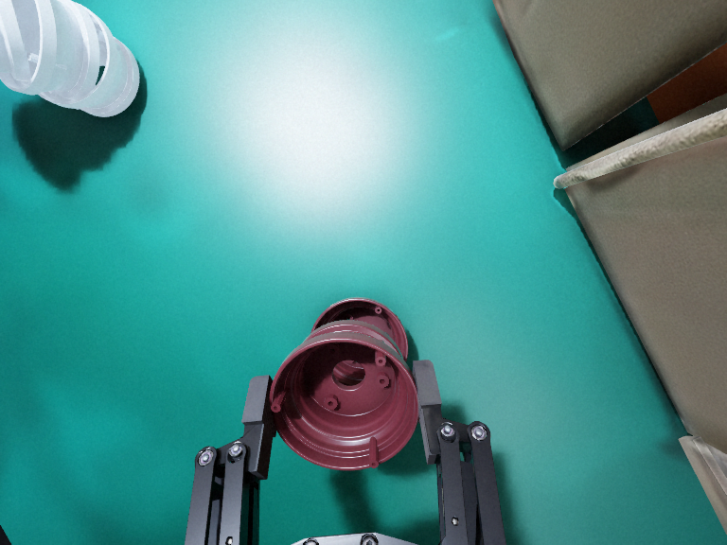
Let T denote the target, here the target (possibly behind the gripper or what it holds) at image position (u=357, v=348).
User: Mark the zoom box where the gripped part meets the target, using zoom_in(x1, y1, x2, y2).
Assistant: zoom_in(270, 250, 490, 470)
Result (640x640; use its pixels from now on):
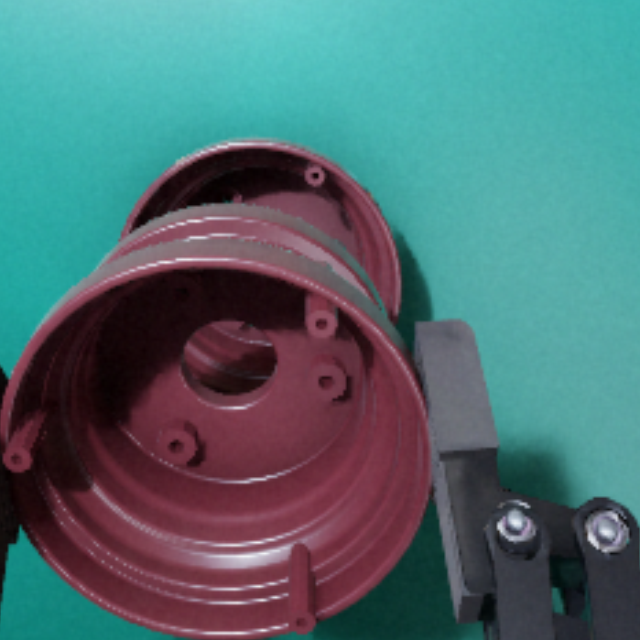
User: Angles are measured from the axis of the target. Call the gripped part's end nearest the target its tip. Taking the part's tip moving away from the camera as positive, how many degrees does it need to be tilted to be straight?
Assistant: 8°
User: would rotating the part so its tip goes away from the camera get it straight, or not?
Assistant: yes
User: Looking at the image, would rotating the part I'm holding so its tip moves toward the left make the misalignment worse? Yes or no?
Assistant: Yes
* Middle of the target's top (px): (255, 285)
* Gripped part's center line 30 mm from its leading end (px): (212, 472)
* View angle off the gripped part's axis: 31 degrees
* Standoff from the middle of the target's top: 37.1 mm
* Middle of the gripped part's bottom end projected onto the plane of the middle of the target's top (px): (252, 284)
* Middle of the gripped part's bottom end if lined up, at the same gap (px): (234, 354)
